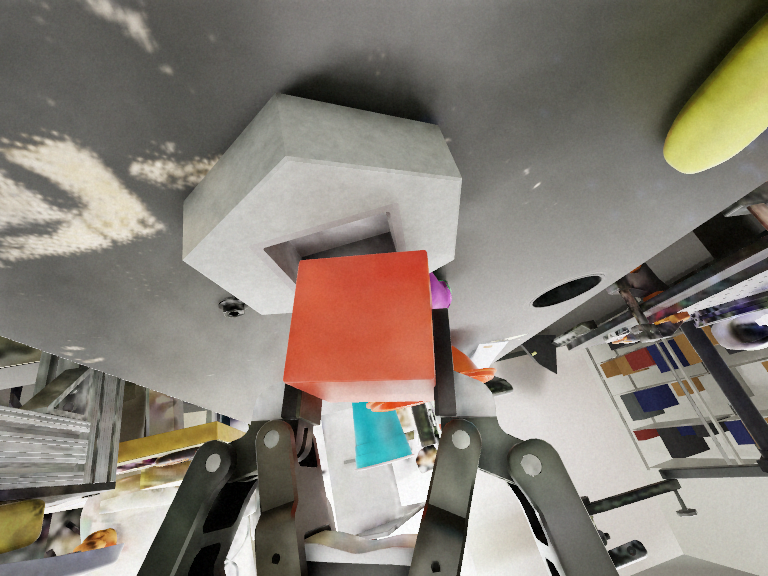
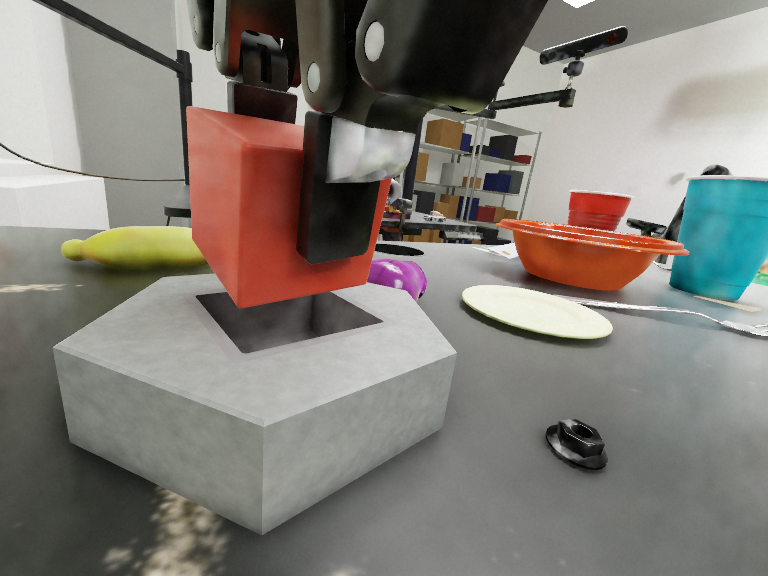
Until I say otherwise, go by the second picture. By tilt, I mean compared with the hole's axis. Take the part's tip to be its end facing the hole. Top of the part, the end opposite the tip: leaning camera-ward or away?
Camera-ward

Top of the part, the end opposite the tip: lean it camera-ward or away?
Away

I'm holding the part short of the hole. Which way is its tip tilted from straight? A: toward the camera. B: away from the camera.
B

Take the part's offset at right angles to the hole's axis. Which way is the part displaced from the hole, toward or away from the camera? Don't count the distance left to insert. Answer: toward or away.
away

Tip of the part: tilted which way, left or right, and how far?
3° to the left

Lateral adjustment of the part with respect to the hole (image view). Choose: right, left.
Right

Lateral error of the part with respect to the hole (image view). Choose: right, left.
Left

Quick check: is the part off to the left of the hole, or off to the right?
It's off to the left.
